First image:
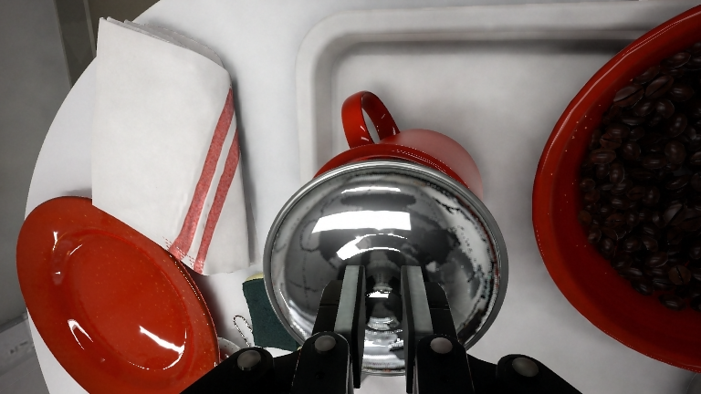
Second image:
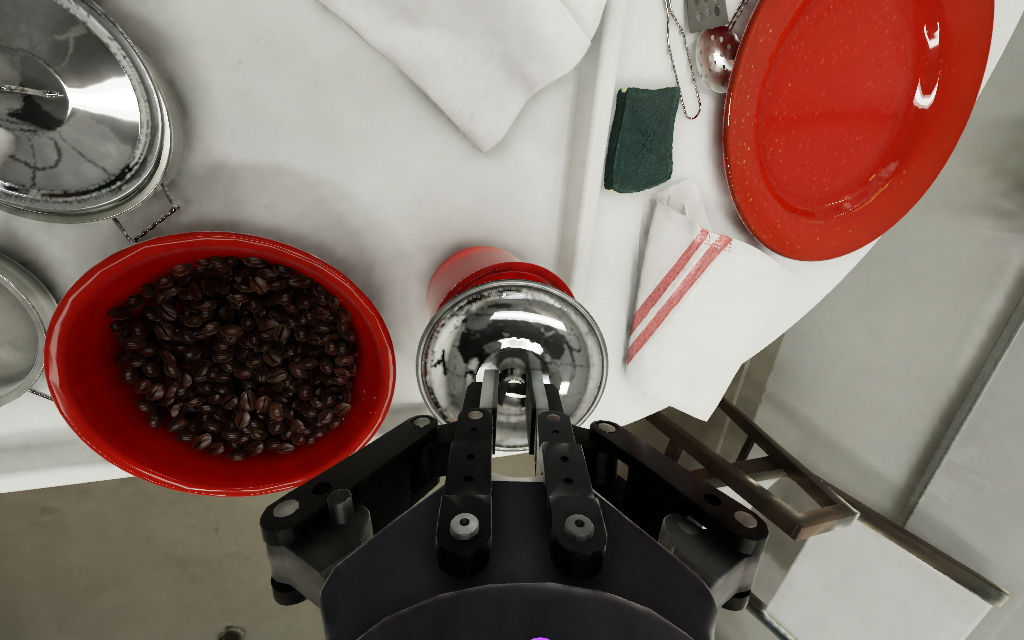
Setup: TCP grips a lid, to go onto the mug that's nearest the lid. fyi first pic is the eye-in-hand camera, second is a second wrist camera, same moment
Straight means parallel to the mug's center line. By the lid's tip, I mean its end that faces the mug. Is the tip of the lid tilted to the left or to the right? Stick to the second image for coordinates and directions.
The tip is tilted to the right.
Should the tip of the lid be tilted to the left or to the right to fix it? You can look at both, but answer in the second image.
The tip should be tilted to the left.
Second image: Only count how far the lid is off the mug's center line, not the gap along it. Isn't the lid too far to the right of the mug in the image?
No
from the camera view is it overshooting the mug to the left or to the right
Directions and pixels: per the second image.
to the left
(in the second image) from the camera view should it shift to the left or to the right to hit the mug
to the right
